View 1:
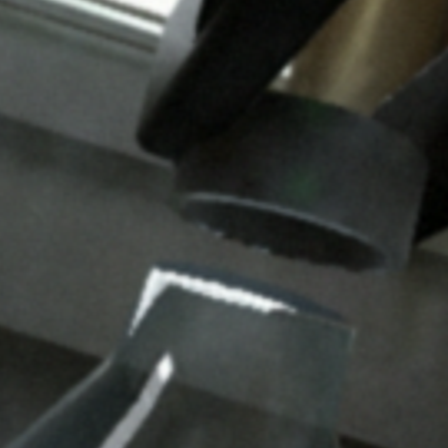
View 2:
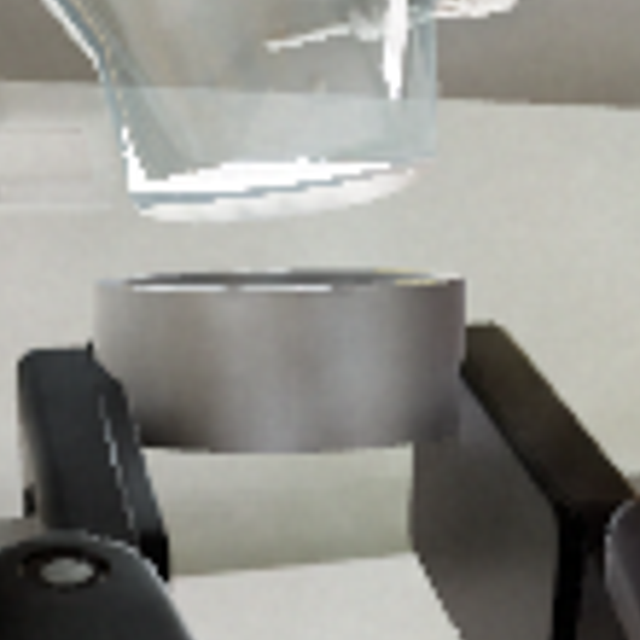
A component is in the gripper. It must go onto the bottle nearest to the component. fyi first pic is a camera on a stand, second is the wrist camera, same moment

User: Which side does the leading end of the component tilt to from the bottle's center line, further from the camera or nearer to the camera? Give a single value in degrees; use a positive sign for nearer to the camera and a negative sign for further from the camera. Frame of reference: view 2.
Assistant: 14
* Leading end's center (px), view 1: (284, 237)
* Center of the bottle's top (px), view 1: (254, 295)
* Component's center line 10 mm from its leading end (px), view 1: (305, 160)
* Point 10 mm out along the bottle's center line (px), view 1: (280, 215)
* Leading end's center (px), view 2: (278, 278)
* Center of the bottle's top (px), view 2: (286, 182)
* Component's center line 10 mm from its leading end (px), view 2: (280, 403)
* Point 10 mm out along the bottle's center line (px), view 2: (303, 304)
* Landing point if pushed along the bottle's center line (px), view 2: (266, 186)
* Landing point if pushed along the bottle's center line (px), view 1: (265, 297)
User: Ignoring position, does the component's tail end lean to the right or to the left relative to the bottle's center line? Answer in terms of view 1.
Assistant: Left
